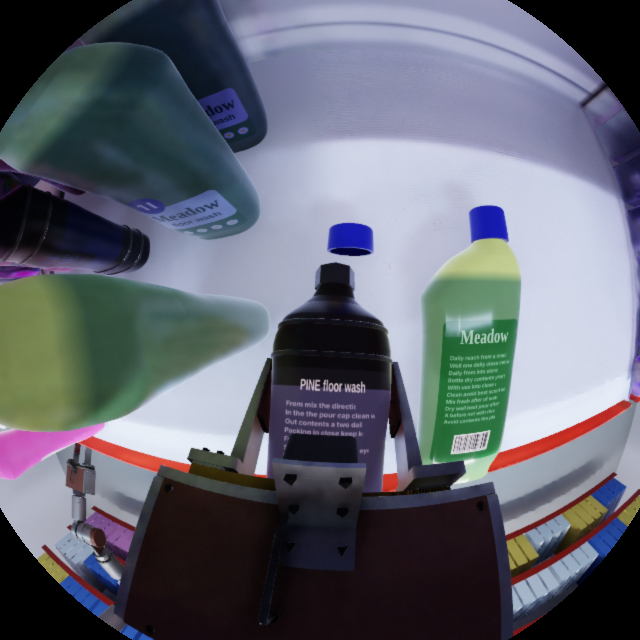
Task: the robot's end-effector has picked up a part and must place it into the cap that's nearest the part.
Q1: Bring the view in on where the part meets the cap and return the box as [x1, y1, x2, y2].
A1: [250, 210, 450, 410]
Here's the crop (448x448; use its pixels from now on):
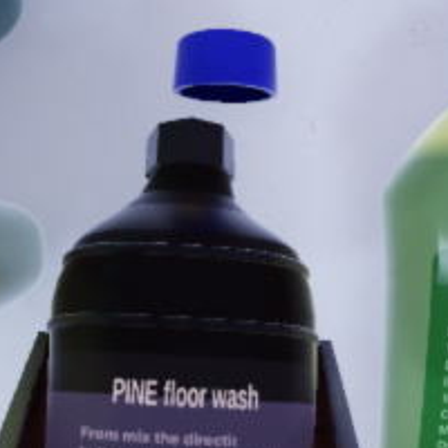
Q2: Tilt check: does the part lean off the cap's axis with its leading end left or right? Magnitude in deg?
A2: left, 1°
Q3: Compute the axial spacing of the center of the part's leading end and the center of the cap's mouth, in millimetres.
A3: 14.3 mm
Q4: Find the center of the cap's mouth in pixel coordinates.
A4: [224, 94]
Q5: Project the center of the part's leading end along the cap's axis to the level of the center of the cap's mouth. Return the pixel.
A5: [192, 94]
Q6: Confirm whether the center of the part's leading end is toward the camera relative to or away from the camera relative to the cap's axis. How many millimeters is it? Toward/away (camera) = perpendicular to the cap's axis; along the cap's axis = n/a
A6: Hard to tell from this view: probably between 2.0 mm toward and 14.0 mm away. I'd look again from closer, or from another side.
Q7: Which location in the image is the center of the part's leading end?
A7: [190, 139]
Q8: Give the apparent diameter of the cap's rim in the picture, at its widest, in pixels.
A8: 92 px
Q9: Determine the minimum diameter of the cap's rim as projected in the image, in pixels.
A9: 18 px
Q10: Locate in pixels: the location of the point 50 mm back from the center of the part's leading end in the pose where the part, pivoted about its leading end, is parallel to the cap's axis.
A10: [183, 297]
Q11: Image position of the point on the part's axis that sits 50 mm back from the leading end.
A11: [184, 294]
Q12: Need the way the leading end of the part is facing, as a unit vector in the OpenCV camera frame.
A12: [0.06, -0.95, 0.32]
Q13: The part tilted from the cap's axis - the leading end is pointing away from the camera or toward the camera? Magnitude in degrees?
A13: away, 23°
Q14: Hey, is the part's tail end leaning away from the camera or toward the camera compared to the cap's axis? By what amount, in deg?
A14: toward, 23°
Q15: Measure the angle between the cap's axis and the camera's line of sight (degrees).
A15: 79°
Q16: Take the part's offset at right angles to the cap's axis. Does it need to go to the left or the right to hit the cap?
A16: right
